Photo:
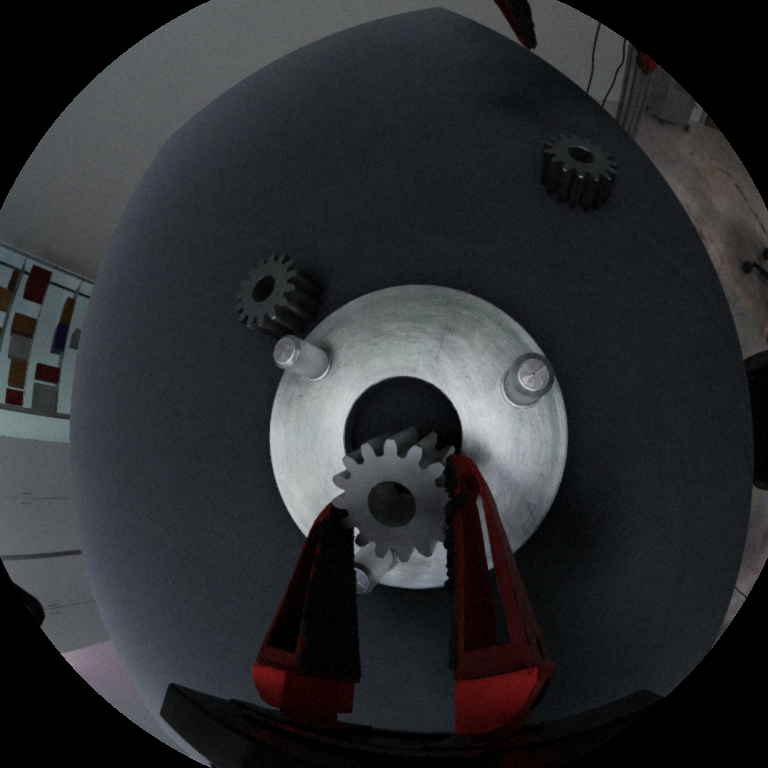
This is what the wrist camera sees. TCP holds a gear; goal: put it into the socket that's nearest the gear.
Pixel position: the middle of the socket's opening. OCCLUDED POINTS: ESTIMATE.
(399, 437)
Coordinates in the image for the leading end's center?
(412, 481)
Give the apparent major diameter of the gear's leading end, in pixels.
108 px
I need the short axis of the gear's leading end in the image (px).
99 px
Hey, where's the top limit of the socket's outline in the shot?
(399, 376)
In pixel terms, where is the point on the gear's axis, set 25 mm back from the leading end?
(391, 504)
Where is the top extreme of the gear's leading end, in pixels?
(410, 426)
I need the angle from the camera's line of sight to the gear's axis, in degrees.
23°
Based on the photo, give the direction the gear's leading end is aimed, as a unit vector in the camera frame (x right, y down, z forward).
[0.35, 0.02, 0.94]
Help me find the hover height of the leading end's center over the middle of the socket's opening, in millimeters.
6 mm
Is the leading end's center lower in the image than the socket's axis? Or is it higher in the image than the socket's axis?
lower
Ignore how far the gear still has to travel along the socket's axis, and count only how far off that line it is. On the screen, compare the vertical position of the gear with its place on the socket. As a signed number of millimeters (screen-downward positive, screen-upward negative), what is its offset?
+17 mm
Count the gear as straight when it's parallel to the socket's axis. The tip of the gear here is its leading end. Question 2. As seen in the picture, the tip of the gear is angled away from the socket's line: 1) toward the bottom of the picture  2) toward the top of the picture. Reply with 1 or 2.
2
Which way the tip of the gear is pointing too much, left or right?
It points too much to the right.
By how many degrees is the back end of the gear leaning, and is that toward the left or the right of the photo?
2°, toward the left.
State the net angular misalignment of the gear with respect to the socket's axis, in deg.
8°
